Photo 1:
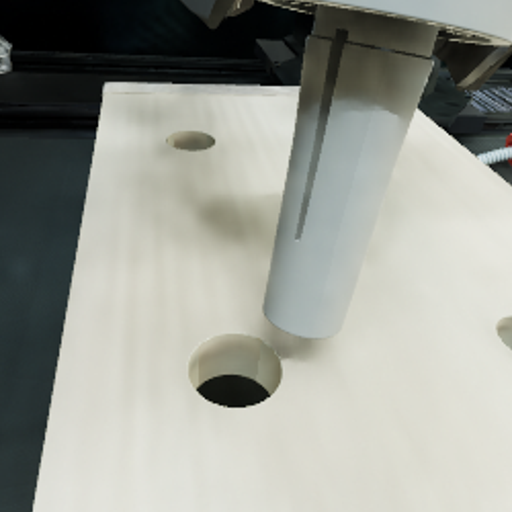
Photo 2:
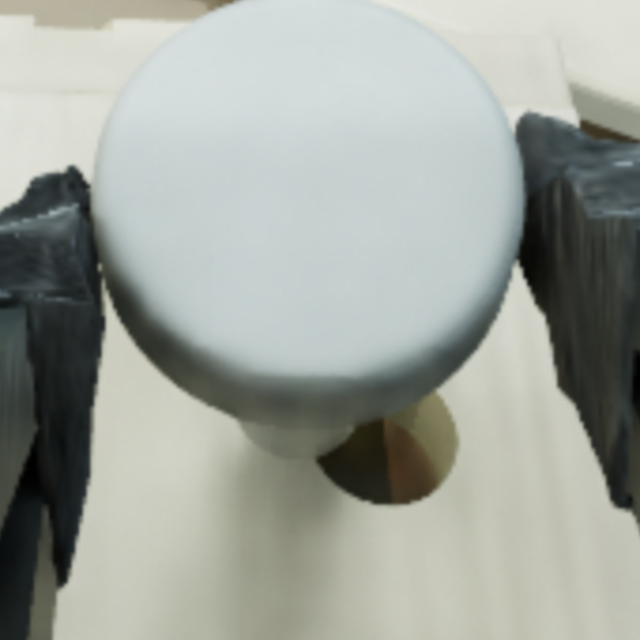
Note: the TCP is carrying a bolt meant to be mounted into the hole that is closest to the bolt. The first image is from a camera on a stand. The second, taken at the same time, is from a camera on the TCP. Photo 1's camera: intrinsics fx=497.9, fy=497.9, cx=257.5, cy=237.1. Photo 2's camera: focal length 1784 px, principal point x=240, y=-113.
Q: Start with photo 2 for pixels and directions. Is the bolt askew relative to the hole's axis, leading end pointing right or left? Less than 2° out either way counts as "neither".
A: right
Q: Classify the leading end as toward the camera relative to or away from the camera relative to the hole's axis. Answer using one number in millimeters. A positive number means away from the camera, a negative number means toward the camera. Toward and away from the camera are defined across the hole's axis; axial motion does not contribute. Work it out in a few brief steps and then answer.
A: Photo 2: leading end at x=297, y=393, hole at x=383, y=432
Photo 1: leading end at x=302, y=316, hole at x=235, y=367
Let g be the gap along the axis, d the offset away from photo 2's camera, and s the offset to the right in photo 2
s ≈ -9.8 mm
In photo 2 it looks 0.3 mm out along the axis: 0.48 g + 0.88 d + 0.04 s = 0.3
In photo 1 it looks 9.2 mm out along the axis: 0.65 g - 0.75 d + 0.12 s = 9.2
Solving: g = 10.4 mm, d = -4.9 mm
=> -4.9
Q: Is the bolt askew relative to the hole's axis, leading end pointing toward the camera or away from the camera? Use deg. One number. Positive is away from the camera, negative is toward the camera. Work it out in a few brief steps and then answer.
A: Leading end at x=297, y=393
50 mm back along its center line: x=306, y=201
If it were straight, that would be at x=379, y=102
The difference has a component of 108.6 px toward the camera
At about 9.99 px/mm, that's 108.6 / 9.99 = 10.9 mm
Its top leans asin(10.9 / 50) = 13° that way, so its leading end points away from the camera
=> 13
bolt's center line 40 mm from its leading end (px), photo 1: x=364, y=68
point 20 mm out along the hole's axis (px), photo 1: x=243, y=278
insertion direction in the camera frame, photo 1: [-0.08, 0.82, 0.57]
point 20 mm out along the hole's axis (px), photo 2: x=417, y=339
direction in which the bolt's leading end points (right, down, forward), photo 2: [0.01, 0.54, 0.84]
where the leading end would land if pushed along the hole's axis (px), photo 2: x=283, y=439
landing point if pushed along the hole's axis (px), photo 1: x=294, y=357
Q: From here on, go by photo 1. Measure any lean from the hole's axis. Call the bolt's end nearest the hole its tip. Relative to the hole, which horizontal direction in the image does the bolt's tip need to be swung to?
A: Right
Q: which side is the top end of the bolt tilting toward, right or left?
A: right
